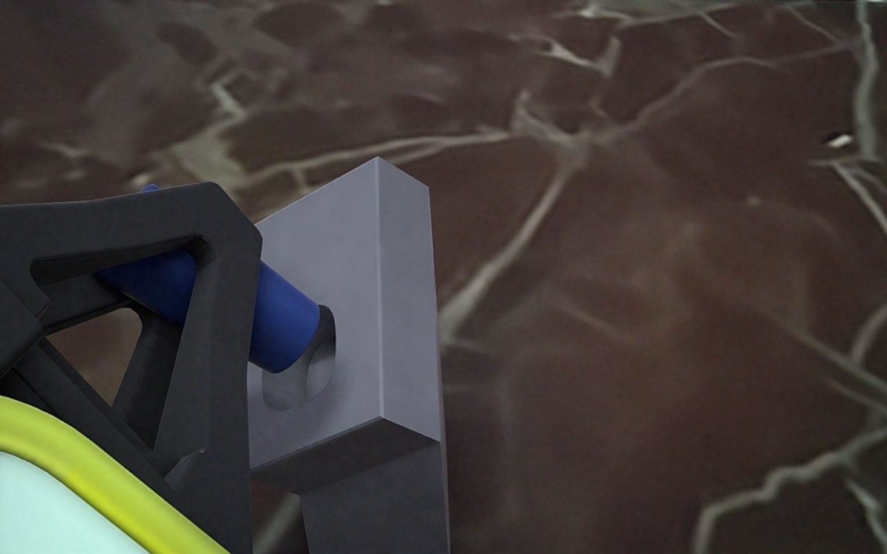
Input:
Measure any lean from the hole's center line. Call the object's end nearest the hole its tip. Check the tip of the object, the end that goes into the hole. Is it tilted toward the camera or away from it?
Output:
Toward the camera

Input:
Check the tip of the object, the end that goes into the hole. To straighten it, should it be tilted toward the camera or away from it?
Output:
Away from it

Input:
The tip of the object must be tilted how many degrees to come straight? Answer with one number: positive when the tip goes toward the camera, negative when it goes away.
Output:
-12.3°

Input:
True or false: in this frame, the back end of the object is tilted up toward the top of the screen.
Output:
True

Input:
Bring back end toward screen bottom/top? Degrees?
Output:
Toward screen bottom, 7.5°

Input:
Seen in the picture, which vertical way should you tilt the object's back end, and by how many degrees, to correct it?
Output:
Down, 7.5°

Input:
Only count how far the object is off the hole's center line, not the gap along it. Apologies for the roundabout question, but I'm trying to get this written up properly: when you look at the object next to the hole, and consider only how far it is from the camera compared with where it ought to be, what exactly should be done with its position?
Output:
Move it farther from the camera

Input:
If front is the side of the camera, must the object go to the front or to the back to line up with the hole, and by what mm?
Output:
To the back, 13.9 mm.

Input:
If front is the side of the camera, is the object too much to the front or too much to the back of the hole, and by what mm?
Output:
Too much to the front, 13.9 mm.
